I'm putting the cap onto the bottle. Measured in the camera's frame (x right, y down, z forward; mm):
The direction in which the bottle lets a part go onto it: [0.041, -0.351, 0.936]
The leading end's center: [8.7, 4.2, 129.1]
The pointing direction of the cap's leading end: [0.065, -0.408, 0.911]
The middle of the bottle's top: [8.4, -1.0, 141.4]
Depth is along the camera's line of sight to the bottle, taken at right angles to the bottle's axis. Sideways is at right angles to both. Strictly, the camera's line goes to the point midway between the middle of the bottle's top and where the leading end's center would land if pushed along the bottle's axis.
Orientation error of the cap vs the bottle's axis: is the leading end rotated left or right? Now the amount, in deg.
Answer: 2° right
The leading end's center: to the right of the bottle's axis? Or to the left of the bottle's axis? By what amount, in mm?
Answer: 0.8 mm right
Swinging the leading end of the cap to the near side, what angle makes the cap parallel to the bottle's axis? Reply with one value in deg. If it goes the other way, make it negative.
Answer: -3
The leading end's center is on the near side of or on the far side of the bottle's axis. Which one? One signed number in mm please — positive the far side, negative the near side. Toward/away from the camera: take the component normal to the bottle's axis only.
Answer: 0.6
